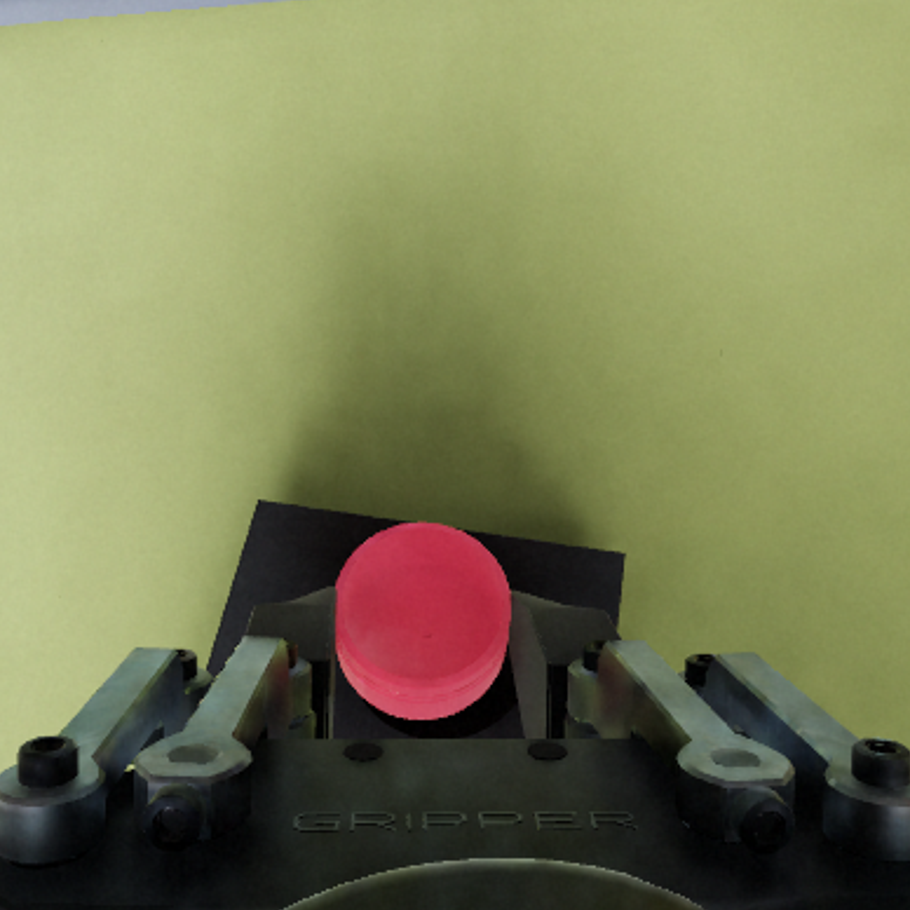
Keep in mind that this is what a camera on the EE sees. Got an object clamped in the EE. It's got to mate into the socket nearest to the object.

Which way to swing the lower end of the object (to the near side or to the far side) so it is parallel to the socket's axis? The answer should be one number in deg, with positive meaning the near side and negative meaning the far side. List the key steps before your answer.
Lower end at (420, 641)
10 mm back along its center line: (421, 619)
If it were straight, that would be at (418, 618)
The difference has a component of 1.1 px to the near side
At about 5.1 px/mm, that's 1.1 / 5.1 = 0.2 mm
Its upper end leans asin(0.2 / 10) = 1° that way, so its lower end points to the far side
Answer: 1

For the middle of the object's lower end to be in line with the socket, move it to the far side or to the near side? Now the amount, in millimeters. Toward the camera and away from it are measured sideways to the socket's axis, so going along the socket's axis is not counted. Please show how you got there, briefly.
Lower end at (420, 641), socket at (440, 648)
Gap along the axis ≈ 2.2 mm
Pushed straight in, it lands at (421, 645)
Its miss has a component of 4.5 px to the far side
Scale that way ≈ 4.97 px/mm
Offset = 4.5 / 4.97 = 0.9 mm
Answer: Near side, 0.9 mm

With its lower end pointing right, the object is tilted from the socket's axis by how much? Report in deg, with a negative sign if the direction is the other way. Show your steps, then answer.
Lower end at (420, 641)
10 mm back along its center line: (421, 619)
If it were straight, that would be at (418, 618)
The difference has a component of 3.6 px right
At about 5.46 px/mm, that's 3.6 / 5.46 = 0.7 mm
Its upper end leans asin(0.7 / 10) = 4° that way, so its lower end points left
Answer: -4

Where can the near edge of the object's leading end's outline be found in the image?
(429, 722)

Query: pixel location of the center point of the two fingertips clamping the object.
(420, 602)

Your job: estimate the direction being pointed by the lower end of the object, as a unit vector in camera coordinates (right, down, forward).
[-0.02, 0.60, 0.80]

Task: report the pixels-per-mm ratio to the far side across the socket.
5.0
